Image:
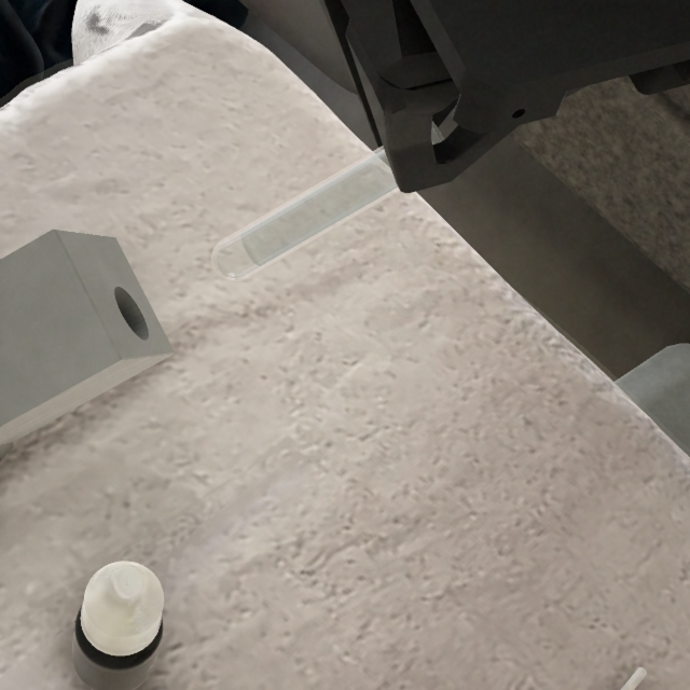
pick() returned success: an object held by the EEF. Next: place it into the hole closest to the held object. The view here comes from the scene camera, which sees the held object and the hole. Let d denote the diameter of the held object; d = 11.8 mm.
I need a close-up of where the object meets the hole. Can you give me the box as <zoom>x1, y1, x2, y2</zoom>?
<zoom>0, 130, 380, 510</zoom>
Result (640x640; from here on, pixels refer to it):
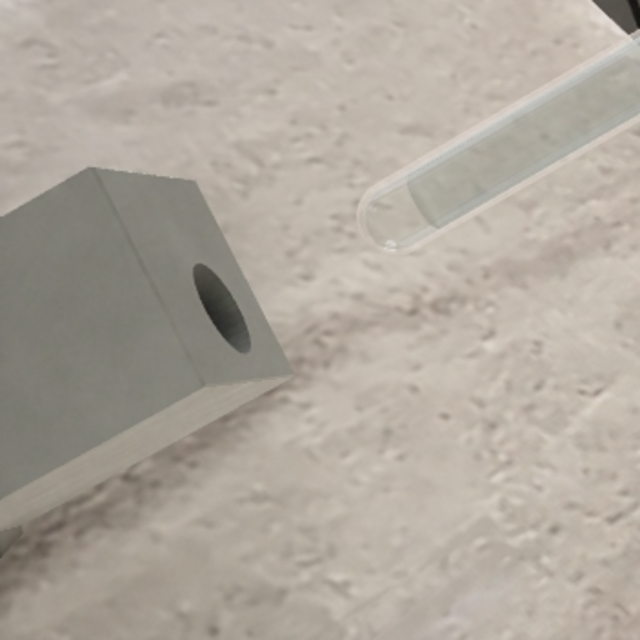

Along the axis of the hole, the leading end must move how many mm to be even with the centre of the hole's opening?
25 mm

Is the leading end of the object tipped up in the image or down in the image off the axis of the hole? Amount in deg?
1° down

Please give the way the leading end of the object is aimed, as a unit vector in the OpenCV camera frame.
[-0.85, 0.47, 0.23]

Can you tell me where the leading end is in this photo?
(363, 235)

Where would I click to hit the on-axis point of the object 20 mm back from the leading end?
(473, 171)

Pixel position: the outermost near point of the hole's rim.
(208, 316)

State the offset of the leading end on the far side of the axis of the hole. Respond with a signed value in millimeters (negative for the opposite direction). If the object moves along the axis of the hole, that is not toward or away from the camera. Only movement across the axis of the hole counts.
+2

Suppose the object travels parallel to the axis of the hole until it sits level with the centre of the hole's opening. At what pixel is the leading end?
(228, 311)

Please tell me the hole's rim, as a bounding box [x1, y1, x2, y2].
[192, 263, 250, 353]

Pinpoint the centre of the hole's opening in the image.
(222, 308)
